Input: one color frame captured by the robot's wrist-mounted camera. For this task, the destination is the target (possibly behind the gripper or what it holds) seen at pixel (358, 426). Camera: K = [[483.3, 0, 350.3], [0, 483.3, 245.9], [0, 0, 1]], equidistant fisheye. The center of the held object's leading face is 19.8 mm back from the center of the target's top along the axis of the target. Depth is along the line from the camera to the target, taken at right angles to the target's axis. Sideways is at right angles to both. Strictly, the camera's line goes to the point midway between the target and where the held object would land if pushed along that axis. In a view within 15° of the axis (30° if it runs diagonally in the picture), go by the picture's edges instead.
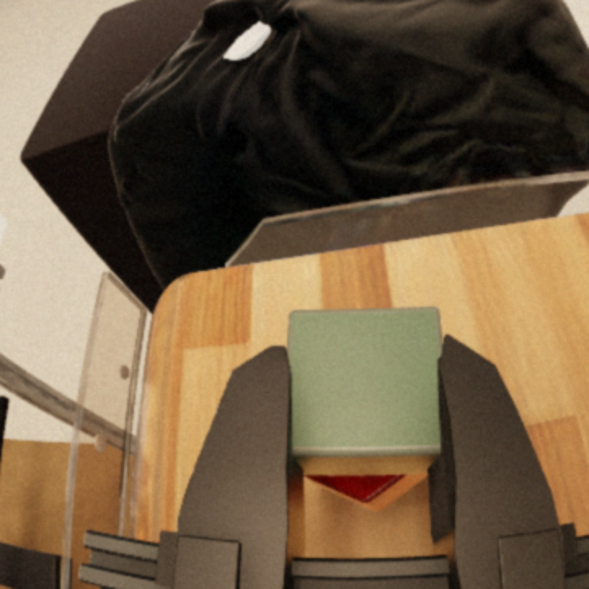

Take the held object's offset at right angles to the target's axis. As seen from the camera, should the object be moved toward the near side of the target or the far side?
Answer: far

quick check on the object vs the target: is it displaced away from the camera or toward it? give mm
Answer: toward the camera, 4.6 mm

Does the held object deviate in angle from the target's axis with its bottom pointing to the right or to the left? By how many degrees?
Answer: 4° left

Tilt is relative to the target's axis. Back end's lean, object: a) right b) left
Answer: a

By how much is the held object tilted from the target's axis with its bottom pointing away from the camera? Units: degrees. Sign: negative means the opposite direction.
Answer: 4

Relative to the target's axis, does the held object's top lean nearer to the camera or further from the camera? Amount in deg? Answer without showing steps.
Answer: 4° nearer
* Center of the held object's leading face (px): [366, 415]
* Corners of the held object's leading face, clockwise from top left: [306, 359], [426, 356], [432, 473], [301, 475]
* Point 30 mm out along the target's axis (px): [339, 390]
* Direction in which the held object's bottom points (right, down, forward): [0.06, 0.56, 0.82]
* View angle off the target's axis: 17°
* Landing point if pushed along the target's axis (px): [375, 435]
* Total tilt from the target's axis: 6°
